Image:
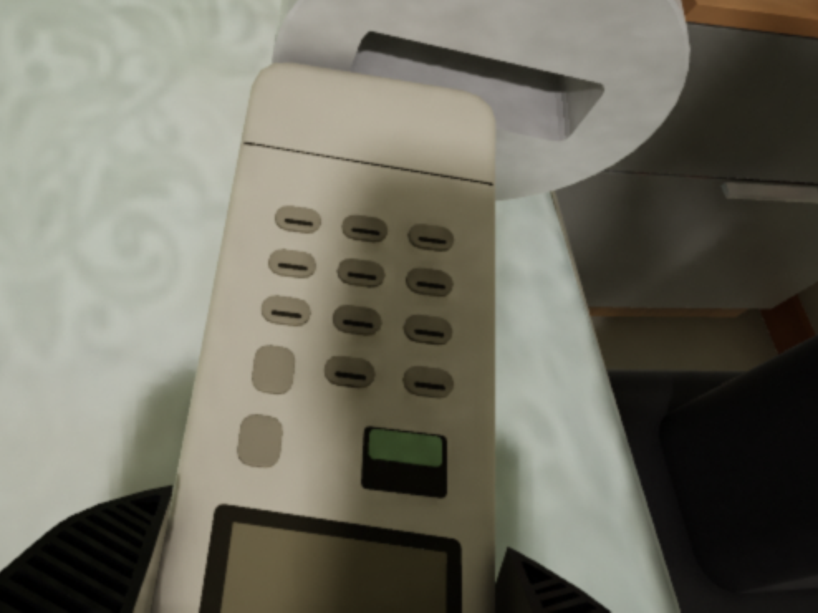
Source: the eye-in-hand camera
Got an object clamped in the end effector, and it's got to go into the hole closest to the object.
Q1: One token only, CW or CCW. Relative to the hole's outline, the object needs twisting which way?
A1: CW
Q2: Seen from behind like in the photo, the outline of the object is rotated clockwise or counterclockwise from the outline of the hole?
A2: counterclockwise
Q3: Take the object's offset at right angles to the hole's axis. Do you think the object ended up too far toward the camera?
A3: No
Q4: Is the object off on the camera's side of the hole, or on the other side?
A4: the other side
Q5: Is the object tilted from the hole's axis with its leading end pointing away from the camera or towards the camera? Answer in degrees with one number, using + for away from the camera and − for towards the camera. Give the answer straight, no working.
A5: -1
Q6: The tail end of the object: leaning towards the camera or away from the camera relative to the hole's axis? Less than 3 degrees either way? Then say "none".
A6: none
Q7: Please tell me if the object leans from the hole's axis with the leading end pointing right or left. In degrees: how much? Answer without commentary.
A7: 1 degree right
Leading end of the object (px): (370, 99)
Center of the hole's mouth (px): (471, 90)
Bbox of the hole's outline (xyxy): [340, 29, 609, 143]
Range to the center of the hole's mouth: 20.9 cm
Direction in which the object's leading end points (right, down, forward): [0.11, -0.84, 0.53]
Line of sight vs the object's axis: 50 degrees
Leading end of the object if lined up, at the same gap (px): (471, 95)
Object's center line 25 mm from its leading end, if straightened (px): (364, 183)
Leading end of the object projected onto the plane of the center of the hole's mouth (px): (370, 93)
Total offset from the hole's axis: 23.8 mm
